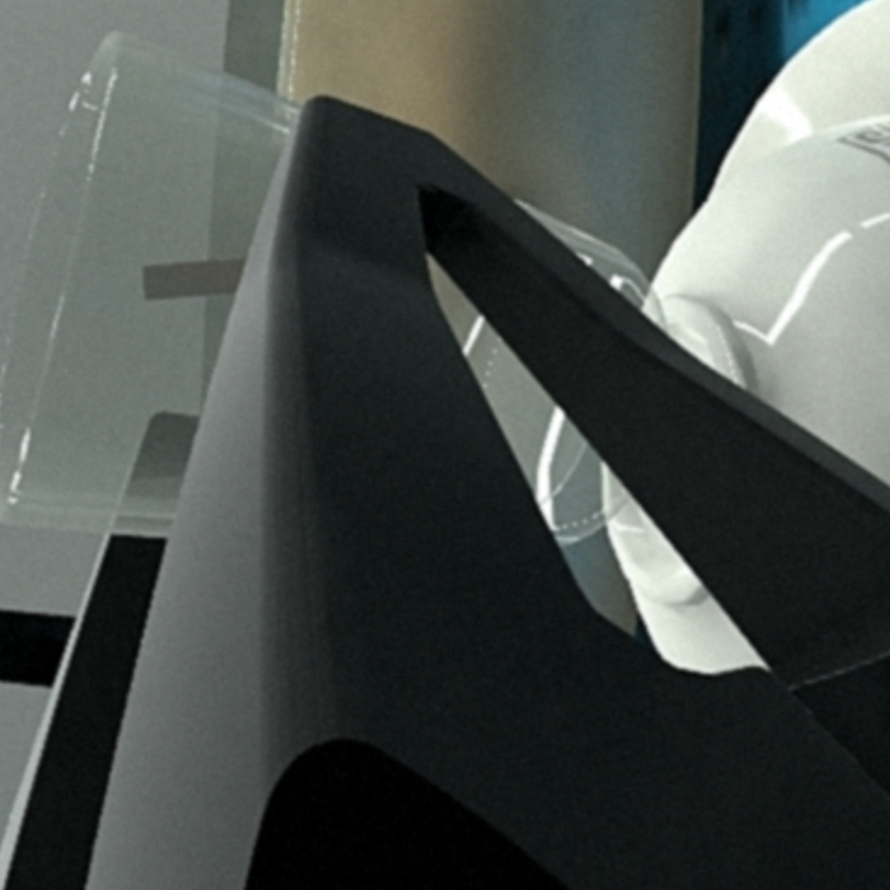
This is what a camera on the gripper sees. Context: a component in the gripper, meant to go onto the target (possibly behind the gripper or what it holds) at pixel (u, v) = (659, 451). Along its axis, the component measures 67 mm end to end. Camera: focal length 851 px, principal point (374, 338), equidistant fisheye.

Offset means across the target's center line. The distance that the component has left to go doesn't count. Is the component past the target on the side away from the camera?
No
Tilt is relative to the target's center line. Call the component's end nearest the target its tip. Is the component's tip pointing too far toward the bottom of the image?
Yes
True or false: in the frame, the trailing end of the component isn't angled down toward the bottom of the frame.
True
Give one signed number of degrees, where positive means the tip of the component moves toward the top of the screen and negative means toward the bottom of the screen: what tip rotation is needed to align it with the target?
7
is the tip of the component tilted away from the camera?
yes
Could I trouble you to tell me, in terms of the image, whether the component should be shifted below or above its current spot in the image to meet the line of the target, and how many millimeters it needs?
Below, 7.3 mm
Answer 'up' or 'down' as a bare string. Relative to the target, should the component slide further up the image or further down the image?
down
